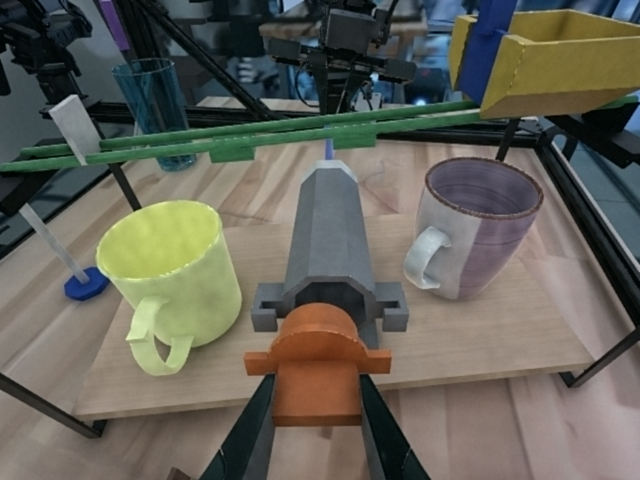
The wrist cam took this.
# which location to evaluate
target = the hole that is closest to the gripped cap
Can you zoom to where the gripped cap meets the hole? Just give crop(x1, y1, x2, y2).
crop(220, 220, 430, 430)
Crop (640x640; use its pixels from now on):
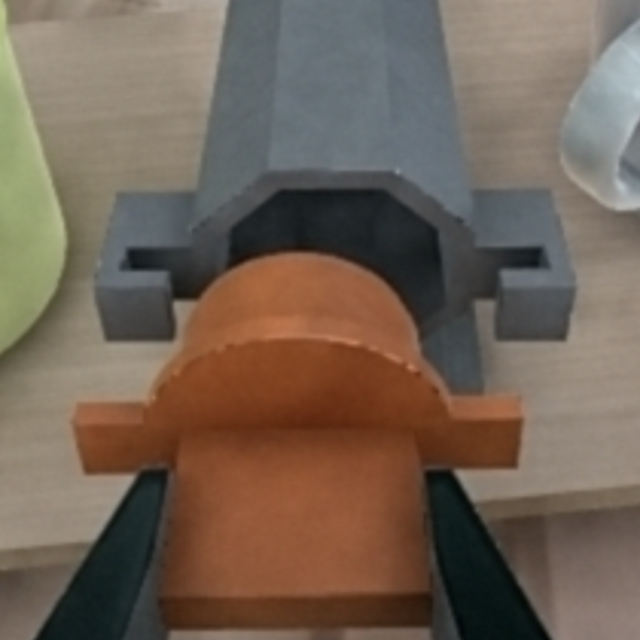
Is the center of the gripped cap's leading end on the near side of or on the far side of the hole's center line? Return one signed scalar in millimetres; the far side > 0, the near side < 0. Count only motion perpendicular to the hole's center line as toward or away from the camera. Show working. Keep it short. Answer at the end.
Leading end at (299, 333), hole at (333, 274)
Gap along the axis ≈ 10.1 mm
Pushed straight in, it lands at (301, 285)
Its miss has a component of 12.0 px to the far side
Scale that way ≈ 3.96 px/mm
Offset = 12.0 / 3.96 = 3.0 mm
Answer: +3.0
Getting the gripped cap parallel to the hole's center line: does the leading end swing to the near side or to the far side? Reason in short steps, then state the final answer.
Leading end at (299, 333)
30 mm back along its center line: (297, 497)
If it were straight, that would be at (293, 505)
The difference has a component of 8.3 px to the near side
At about 3.97 px/mm, that's 8.3 / 3.97 = 2.1 mm
Its rear end leans asin(2.1 / 30) = 4° that way, so its leading end points to the far side
Answer: Near side
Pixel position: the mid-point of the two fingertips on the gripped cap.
(298, 494)
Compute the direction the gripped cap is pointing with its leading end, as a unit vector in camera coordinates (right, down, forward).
[0.01, -0.52, 0.86]
